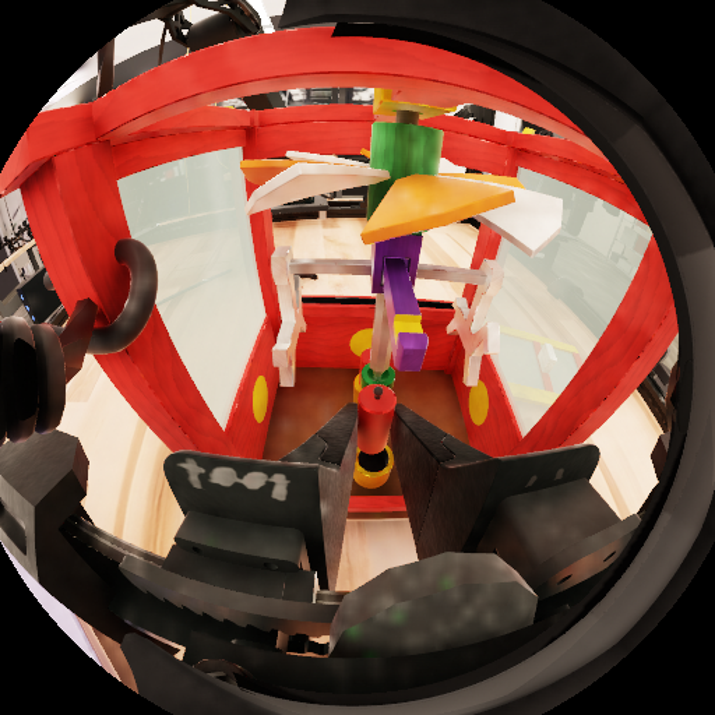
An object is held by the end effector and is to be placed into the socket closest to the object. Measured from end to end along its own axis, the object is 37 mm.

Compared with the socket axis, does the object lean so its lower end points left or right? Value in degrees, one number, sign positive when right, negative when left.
1
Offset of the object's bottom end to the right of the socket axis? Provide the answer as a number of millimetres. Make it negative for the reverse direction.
-2.5
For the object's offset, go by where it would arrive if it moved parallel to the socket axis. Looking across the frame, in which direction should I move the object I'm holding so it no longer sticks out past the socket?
To the right.
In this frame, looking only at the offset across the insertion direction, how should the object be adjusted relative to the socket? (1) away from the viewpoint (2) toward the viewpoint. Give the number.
2
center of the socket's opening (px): [373, 457]
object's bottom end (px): [371, 441]
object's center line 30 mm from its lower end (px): [377, 400]
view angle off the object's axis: 30°
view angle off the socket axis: 25°
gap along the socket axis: 12.9 mm
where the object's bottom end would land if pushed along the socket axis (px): [369, 453]
